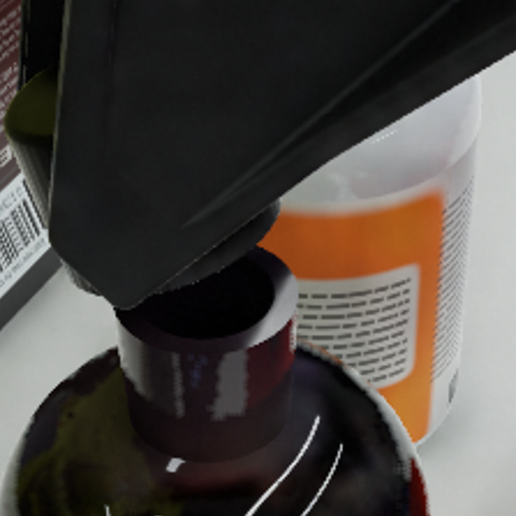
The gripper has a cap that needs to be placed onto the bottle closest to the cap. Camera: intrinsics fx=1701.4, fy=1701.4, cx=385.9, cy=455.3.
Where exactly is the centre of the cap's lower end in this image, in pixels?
(174, 233)

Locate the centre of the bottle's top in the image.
(205, 293)

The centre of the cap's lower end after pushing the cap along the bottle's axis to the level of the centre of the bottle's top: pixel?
(177, 278)

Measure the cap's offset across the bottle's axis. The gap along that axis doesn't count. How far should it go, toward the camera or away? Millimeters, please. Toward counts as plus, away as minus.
+3 mm

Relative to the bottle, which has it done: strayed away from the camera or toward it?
away

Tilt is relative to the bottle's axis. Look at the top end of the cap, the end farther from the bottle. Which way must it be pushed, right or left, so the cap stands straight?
Right

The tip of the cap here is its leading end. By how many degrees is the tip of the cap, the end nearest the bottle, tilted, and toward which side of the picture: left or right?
17° to the right

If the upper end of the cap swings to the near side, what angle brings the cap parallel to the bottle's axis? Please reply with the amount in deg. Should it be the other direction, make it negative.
+9

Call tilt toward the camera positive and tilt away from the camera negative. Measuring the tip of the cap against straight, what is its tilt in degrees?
+9°
